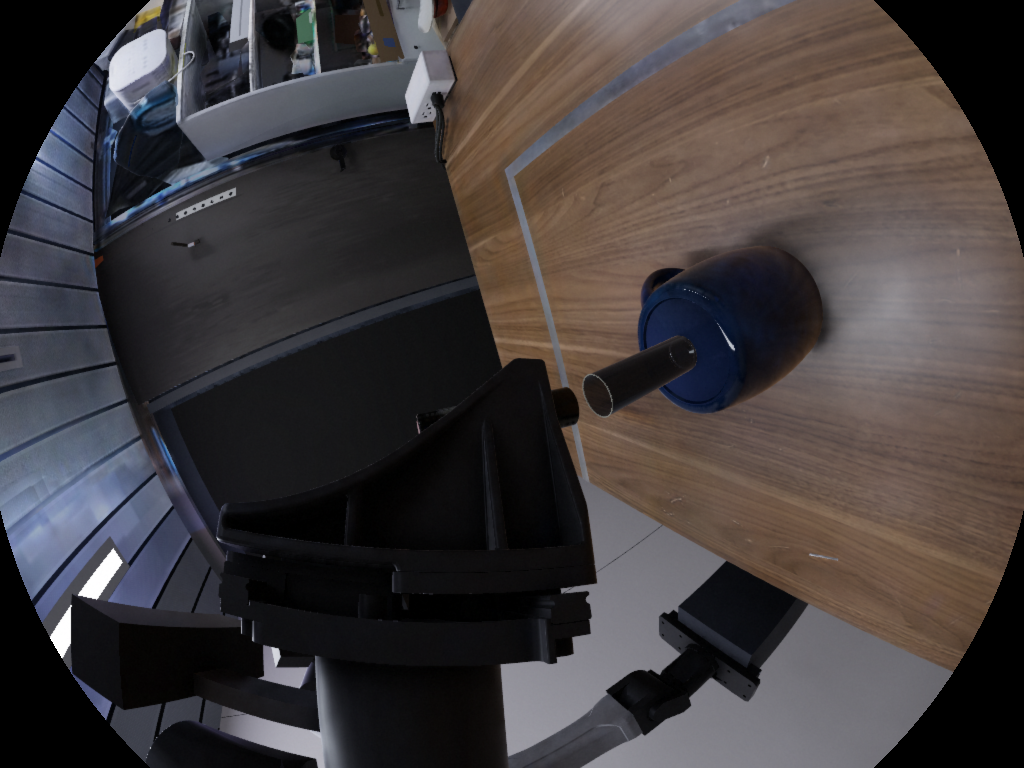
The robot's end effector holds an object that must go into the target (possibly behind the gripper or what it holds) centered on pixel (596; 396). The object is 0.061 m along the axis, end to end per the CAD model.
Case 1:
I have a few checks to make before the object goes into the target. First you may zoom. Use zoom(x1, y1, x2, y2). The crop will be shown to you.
zoom(540, 340, 640, 440)
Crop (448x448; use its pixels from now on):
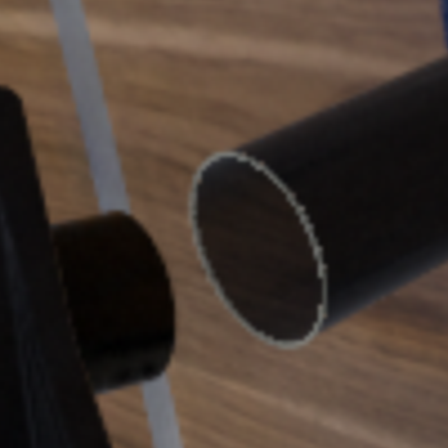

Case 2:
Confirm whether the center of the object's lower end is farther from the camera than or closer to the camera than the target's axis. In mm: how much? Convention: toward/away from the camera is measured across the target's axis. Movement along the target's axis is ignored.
Farther, 6 mm

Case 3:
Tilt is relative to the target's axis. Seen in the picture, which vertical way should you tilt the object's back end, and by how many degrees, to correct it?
Down, 11°

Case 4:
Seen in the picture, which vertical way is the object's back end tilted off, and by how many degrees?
Up, 11°
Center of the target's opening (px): (254, 251)
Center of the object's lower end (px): (134, 295)
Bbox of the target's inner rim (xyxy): [192, 157, 319, 342]
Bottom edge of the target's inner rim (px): (296, 342)
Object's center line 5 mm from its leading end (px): (86, 306)
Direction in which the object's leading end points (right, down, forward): [0.93, -0.18, 0.31]
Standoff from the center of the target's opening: 10 mm
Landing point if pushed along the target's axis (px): (215, 256)
